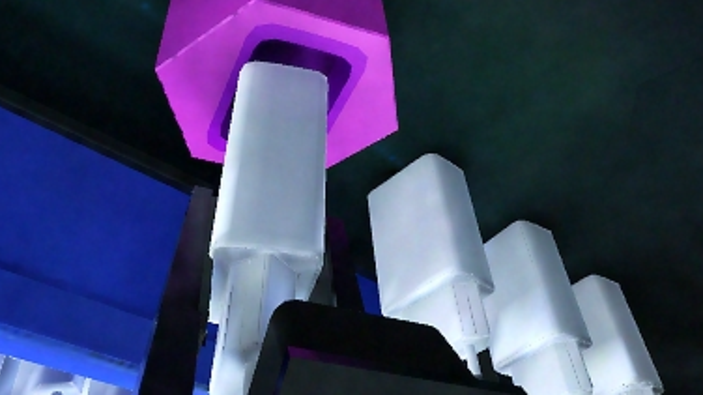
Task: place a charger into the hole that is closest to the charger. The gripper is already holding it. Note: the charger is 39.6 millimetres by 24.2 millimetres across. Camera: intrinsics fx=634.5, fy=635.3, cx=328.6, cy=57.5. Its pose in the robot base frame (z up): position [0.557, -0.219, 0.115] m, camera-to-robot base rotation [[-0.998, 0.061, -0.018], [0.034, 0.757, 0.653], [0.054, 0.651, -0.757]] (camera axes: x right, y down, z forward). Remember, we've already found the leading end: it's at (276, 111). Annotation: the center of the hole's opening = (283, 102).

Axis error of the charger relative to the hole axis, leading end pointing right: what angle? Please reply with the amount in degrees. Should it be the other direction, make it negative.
4
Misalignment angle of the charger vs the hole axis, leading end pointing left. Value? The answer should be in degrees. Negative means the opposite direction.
-4
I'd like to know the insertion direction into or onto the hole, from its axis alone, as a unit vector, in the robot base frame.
[0.00, 0.00, -1.00]
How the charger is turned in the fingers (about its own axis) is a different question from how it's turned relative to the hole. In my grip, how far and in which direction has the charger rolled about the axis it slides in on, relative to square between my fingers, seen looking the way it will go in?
8° counterclockwise
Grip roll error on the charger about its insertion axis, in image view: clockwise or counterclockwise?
counterclockwise
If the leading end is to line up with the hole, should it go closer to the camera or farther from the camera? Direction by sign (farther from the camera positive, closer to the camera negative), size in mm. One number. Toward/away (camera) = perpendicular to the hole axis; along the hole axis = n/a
0
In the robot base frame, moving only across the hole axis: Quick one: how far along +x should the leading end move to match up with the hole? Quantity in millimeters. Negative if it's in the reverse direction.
-2
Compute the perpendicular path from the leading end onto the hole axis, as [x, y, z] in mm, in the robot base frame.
[-2.0, 0.3, 0.0]
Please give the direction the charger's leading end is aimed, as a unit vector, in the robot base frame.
[-0.07, -0.05, -1.00]
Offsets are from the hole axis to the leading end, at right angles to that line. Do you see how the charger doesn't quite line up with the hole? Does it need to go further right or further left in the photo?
It needs to go further right.
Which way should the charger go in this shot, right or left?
It should go right.
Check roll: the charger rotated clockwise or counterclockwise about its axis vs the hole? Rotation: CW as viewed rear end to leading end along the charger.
Counterclockwise
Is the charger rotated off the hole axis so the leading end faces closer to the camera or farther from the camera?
Closer
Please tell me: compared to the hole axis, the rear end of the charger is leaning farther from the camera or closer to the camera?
Farther
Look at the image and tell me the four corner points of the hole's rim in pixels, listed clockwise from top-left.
(259, 33), (358, 60), (302, 159), (214, 140)
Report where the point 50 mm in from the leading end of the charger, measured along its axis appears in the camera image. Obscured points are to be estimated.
(259, 274)
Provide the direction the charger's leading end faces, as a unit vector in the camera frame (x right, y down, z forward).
[0.02, -0.69, 0.72]
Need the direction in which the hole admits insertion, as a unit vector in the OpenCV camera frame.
[-0.05, -0.65, 0.76]
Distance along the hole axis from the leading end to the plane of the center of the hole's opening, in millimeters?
4 mm
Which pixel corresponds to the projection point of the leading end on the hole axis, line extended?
(283, 111)
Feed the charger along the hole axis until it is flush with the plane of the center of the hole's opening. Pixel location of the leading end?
(276, 102)
